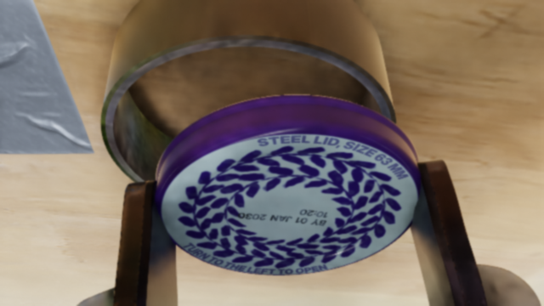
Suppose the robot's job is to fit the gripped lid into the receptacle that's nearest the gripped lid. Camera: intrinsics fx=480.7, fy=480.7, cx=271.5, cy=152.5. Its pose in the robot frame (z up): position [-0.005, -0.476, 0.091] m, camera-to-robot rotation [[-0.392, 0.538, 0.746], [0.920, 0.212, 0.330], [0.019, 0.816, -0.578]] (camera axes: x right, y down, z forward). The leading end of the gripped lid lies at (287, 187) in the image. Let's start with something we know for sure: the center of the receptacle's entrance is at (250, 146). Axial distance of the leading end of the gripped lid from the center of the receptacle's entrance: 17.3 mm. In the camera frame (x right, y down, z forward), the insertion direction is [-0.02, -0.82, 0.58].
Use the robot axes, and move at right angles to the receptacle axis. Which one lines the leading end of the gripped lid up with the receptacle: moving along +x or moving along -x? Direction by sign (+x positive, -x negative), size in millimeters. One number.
9
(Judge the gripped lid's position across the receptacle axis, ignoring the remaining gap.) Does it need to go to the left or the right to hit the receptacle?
left
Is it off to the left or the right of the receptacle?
right
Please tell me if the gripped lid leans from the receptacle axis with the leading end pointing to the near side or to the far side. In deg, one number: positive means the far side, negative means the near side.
4
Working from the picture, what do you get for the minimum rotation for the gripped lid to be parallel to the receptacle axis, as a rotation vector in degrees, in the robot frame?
[-1, 4, 0]
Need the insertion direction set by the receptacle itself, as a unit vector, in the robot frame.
[0.00, 0.00, -1.00]
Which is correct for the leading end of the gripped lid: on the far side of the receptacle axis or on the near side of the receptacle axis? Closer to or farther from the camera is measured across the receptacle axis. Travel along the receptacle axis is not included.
Near side
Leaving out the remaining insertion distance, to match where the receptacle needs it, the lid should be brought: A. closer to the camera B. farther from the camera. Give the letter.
B
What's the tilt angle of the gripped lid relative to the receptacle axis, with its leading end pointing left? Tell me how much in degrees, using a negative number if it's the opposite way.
1
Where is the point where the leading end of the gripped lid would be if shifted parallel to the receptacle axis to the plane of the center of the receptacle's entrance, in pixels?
(285, 134)
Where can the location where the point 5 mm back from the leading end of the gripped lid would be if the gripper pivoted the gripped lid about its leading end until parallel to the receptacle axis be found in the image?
(288, 204)
